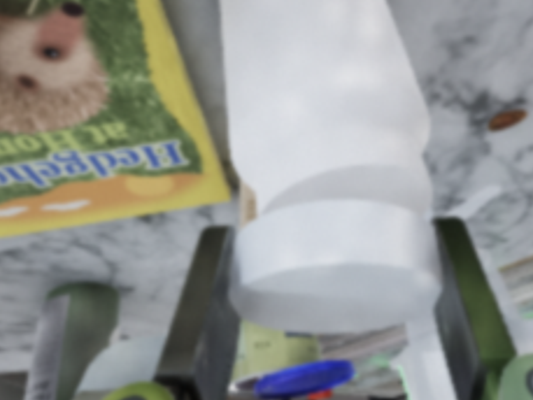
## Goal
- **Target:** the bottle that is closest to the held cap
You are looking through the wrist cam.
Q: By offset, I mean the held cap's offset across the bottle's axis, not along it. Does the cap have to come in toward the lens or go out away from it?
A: in
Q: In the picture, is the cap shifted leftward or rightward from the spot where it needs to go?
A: It's shifted leftward.
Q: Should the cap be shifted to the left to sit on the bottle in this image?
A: No
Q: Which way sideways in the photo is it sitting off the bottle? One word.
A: left
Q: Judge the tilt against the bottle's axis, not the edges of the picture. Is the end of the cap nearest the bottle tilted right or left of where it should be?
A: right
